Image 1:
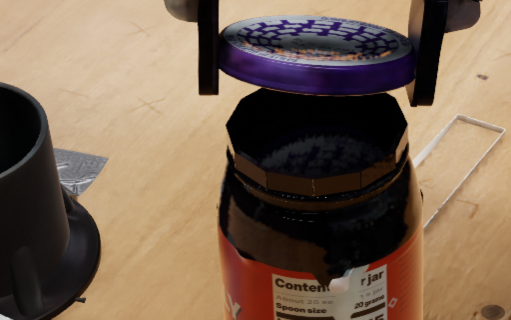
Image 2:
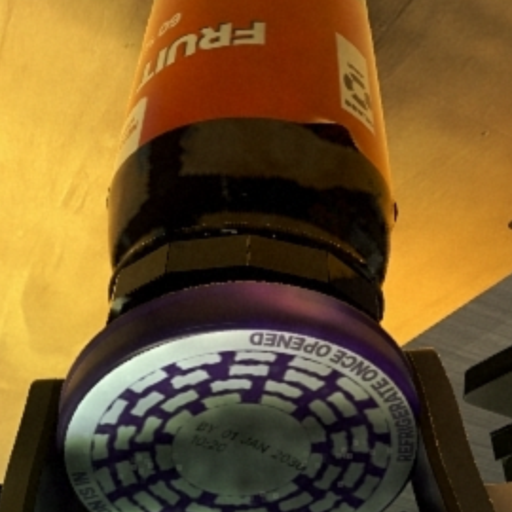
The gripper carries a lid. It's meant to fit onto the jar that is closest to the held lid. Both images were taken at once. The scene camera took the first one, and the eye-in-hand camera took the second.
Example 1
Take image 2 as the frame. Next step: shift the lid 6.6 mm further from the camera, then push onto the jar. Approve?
No. Swing the lid's tail end 5 degrees to the left and 18 degrees further from the camera, pivoting on its leading end. Then make that move, and push it straight on.
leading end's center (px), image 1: (315, 66)
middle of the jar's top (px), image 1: (316, 124)
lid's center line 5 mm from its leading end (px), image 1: (316, 51)
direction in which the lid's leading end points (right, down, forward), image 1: [-0.06, 0.94, 0.33]
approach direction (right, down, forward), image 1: [0.05, 0.80, 0.59]
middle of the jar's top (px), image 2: (242, 346)
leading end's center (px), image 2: (239, 418)
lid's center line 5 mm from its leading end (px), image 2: (240, 441)
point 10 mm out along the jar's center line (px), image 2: (240, 390)
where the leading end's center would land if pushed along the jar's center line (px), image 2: (243, 331)
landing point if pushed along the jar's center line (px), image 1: (317, 112)
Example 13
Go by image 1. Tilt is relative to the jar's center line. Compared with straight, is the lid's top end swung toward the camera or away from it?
The top end is swung away from the camera.
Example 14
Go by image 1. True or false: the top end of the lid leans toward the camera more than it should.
False
